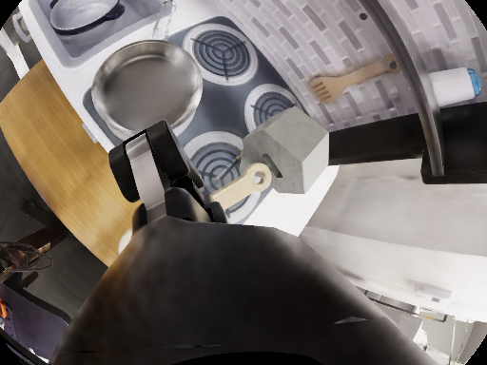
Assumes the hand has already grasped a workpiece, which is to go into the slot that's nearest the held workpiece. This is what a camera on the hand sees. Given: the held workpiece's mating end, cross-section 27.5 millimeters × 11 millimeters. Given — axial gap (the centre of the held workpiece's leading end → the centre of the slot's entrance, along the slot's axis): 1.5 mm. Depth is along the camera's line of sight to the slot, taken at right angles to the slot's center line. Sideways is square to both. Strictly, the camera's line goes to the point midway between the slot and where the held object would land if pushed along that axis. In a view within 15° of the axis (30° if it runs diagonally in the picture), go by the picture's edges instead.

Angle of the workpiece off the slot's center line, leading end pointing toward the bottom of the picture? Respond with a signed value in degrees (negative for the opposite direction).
+12

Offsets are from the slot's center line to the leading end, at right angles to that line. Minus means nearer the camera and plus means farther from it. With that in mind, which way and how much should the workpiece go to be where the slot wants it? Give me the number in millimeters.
-9.6 mm

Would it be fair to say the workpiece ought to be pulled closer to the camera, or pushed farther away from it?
pulled

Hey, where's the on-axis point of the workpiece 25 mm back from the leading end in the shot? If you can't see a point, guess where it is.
(248, 182)

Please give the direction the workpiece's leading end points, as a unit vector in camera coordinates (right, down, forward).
[0.81, -0.48, 0.35]

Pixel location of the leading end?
(268, 170)

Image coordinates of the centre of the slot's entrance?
(272, 166)

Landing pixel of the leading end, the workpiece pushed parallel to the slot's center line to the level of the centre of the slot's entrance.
(269, 169)

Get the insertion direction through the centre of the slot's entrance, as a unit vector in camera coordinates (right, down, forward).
[0.68, -0.64, 0.36]
